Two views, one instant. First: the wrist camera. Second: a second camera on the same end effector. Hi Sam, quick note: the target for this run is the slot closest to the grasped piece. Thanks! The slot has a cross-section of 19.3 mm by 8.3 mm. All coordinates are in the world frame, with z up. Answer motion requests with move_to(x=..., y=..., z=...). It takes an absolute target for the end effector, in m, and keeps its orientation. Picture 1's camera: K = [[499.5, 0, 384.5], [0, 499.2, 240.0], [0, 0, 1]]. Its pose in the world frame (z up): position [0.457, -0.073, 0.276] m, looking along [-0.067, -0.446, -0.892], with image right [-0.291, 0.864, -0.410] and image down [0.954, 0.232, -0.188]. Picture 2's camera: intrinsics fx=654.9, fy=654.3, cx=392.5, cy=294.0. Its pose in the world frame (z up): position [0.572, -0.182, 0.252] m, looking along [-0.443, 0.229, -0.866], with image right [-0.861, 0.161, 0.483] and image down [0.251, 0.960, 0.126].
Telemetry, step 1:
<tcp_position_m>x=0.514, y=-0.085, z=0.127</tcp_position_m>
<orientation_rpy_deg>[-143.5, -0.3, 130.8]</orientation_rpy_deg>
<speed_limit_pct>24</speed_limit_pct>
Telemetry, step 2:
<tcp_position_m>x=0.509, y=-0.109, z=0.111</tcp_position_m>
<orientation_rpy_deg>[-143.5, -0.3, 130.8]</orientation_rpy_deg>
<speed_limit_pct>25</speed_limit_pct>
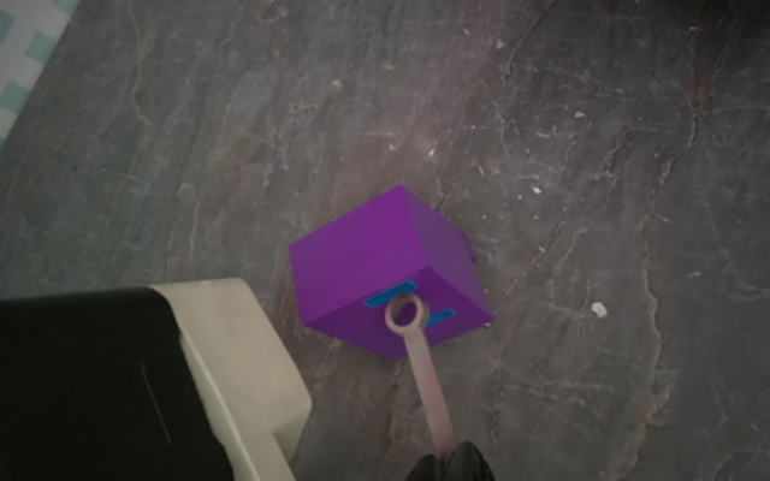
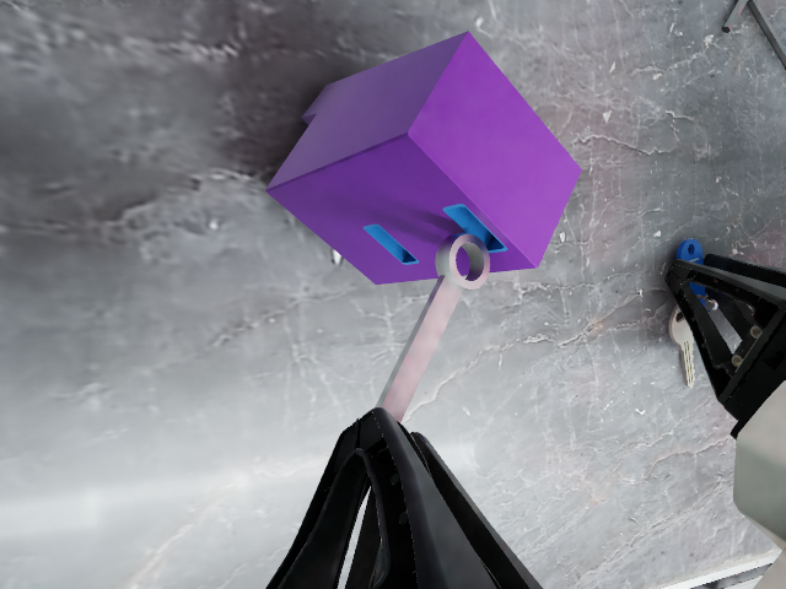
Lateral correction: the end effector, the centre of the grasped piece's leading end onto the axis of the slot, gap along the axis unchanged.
move_to(x=0.511, y=-0.112, z=0.114)
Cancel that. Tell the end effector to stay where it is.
move_to(x=0.509, y=-0.109, z=0.111)
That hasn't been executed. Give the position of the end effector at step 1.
x=0.514, y=-0.085, z=0.127
